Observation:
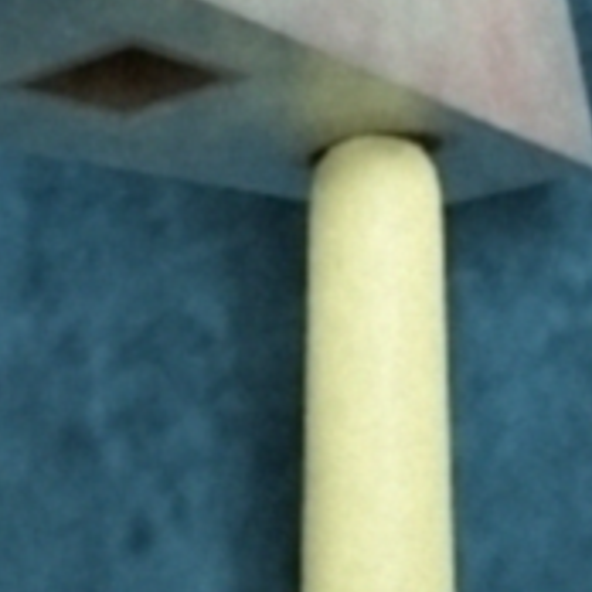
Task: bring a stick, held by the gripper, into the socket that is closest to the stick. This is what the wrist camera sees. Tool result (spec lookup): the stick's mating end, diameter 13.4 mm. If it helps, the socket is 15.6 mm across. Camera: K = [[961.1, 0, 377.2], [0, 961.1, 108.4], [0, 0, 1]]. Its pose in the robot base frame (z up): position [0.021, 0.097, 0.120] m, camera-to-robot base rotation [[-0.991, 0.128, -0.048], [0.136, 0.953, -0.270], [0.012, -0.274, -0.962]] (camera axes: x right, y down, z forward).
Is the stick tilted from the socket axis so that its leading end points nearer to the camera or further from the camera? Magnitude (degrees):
0°
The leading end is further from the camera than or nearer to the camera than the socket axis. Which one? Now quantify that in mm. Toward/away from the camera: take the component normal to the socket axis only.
6 mm nearer
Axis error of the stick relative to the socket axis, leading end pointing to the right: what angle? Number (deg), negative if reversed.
7
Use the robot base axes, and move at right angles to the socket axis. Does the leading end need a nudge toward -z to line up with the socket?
Yes
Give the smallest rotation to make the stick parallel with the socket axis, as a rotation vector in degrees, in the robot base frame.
[1, 0, 7]
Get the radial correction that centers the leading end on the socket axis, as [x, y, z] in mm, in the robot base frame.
[-0.1, 0.0, -6.0]
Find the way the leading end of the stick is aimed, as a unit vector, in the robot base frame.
[-0.13, -0.99, 0.01]
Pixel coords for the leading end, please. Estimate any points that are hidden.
[375, 139]
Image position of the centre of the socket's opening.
[375, 152]
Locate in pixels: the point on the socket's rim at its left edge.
[304, 162]
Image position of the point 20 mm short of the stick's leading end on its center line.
[376, 336]
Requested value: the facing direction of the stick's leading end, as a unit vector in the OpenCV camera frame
[-0.01, -0.96, 0.27]
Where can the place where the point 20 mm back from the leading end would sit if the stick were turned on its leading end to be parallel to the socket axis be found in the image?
[402, 334]
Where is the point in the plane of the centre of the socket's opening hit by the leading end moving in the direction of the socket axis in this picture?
[374, 138]
